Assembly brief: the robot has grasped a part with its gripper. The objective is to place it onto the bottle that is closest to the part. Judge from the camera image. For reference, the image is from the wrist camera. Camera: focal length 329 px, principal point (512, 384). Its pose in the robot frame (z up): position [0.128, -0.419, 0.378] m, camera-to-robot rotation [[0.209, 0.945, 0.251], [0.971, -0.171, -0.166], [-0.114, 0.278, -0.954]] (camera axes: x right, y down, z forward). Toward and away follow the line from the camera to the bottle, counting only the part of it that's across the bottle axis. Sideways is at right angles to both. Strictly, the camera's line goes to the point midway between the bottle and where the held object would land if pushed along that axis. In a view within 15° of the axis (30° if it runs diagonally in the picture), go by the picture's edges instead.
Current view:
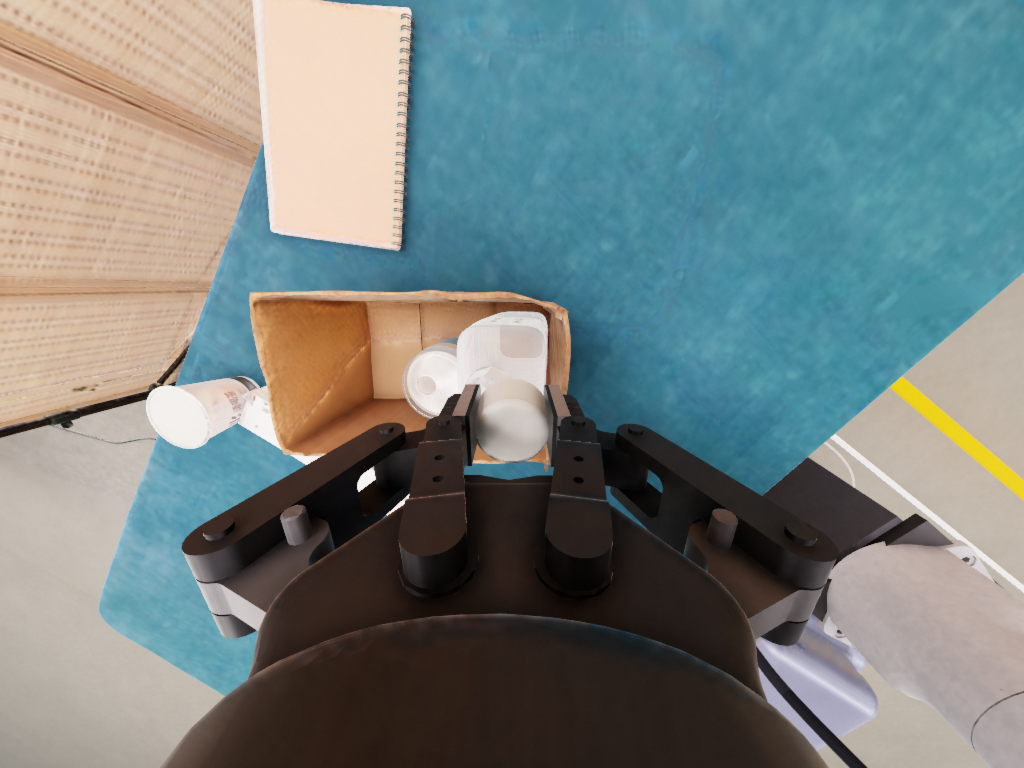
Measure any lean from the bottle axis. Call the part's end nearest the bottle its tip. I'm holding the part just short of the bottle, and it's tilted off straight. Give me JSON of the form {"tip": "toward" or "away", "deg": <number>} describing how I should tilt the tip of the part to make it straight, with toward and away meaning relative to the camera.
{"tip": "away", "deg": 6}
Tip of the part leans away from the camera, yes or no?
No
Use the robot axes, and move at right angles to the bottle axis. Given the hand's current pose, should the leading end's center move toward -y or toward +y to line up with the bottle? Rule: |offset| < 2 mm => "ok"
-y
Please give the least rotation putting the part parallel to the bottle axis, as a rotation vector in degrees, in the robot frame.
[4, -10, 0]
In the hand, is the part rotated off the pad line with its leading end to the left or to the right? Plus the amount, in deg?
0 degrees
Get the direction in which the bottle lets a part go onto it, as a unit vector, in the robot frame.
[0.00, 0.00, -1.00]
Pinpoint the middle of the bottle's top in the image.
(486, 400)
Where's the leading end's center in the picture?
(512, 409)
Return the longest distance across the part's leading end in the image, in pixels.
69 px
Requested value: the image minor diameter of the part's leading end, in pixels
59 px
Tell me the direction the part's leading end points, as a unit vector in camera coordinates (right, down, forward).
[0.02, -0.43, 0.90]
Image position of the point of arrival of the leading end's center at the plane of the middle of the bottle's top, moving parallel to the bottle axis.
(513, 406)
